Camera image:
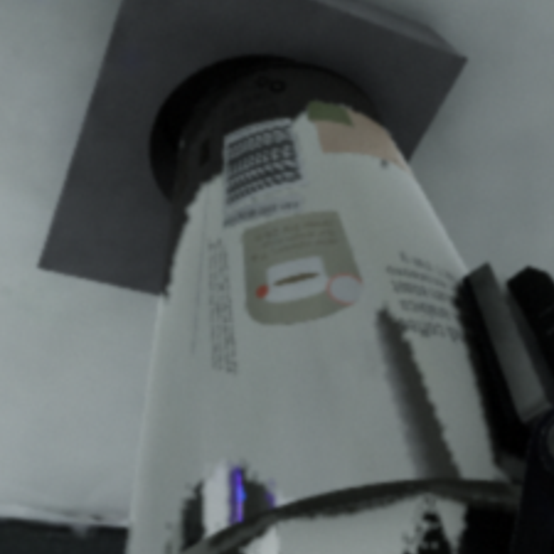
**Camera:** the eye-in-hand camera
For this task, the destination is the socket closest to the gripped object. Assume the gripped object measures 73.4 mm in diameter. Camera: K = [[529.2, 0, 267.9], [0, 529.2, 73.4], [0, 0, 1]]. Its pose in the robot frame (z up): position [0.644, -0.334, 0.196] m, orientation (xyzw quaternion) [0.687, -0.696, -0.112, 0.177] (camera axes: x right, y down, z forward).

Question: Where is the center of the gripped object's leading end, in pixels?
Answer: [283, 157]
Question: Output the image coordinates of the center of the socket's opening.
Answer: [256, 152]
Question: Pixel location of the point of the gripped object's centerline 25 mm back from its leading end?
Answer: [292, 201]
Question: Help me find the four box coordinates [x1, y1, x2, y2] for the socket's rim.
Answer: [148, 54, 358, 236]
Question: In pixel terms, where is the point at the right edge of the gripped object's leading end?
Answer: [385, 139]
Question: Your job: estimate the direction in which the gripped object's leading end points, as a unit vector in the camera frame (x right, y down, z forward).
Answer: [-0.08, -0.40, 0.91]
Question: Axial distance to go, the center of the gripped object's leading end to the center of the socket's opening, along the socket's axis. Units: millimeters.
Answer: 2 mm
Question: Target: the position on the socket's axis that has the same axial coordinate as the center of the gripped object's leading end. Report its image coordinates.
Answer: [256, 154]
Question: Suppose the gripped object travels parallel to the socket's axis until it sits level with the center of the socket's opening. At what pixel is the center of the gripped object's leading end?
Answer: [283, 155]
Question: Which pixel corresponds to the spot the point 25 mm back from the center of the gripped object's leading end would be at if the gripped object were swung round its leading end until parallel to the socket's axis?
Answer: [293, 201]
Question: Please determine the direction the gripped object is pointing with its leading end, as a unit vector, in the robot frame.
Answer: [0.01, -0.01, -1.00]
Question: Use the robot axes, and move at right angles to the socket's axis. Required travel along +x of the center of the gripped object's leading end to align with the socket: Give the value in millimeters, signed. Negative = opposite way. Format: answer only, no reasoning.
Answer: 2
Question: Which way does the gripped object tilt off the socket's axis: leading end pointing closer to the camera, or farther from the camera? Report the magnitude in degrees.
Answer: 0 deg
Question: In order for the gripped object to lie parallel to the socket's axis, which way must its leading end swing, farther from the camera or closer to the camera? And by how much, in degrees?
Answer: 0 deg
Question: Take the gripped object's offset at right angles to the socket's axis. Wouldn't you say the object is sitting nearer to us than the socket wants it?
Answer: No
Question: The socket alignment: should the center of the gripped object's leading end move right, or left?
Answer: left
